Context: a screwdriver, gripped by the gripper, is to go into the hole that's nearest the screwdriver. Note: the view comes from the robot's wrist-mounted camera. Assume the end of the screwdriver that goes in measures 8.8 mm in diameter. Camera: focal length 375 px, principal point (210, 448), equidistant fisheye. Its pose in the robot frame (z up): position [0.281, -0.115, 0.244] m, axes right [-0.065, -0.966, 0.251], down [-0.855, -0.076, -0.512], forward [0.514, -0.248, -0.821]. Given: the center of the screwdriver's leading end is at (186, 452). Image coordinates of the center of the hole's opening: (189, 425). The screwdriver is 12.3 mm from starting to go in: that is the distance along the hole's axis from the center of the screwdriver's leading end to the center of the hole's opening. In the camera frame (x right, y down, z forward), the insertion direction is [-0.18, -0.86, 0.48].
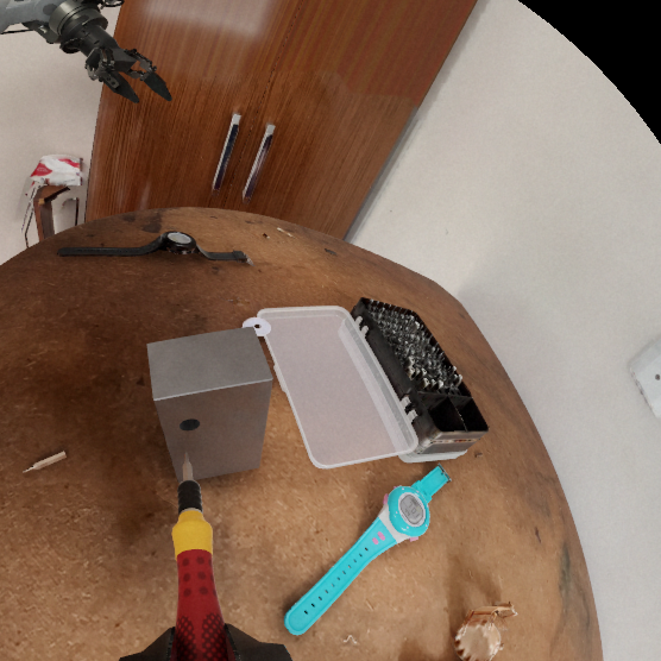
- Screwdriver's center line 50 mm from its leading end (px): (193, 546)
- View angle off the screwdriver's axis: 45°
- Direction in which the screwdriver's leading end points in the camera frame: [-0.10, -0.70, 0.70]
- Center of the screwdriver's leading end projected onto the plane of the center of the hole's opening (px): (182, 430)

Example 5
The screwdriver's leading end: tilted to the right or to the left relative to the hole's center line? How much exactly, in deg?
Right, 4°

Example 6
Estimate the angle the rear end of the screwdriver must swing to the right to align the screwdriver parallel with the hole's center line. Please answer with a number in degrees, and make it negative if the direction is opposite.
4

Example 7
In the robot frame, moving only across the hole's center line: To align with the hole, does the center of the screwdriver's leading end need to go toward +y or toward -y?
-y

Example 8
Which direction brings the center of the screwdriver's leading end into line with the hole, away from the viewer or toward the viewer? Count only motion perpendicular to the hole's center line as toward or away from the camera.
Toward

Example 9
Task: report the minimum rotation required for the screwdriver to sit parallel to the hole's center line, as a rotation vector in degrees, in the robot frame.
[2, -14, 9]

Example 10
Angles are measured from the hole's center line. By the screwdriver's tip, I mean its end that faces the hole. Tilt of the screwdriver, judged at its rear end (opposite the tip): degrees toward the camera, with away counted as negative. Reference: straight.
16°

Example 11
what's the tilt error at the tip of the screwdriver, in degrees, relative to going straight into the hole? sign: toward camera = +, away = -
-16°
